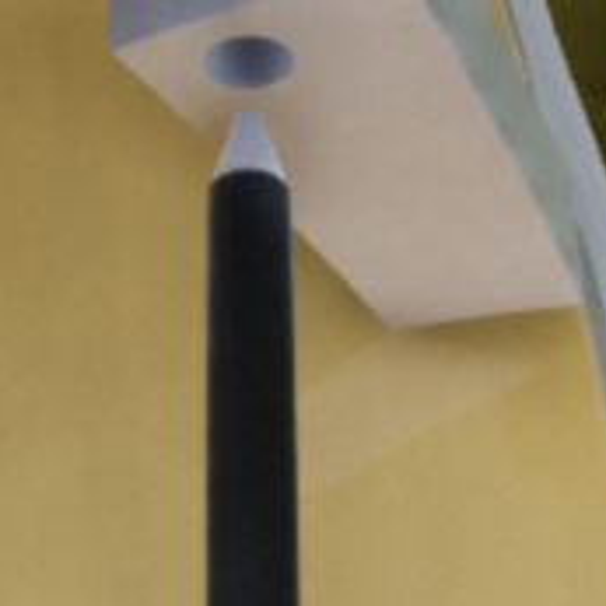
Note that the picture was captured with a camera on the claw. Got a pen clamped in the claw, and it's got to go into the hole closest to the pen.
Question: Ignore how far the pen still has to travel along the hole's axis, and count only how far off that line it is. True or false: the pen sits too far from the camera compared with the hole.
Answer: True
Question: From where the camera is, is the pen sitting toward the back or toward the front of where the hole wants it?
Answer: back
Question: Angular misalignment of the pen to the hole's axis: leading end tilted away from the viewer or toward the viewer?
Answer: Away
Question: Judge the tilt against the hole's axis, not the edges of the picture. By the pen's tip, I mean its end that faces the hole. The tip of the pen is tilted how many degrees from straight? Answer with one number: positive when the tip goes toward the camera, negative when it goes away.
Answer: -4°
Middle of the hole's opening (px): [248, 62]
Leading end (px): [248, 109]
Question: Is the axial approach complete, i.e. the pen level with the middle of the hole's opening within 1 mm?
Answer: Yes
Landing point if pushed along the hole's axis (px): [247, 104]
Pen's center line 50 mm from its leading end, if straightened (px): [260, 483]
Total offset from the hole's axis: 8.3 mm
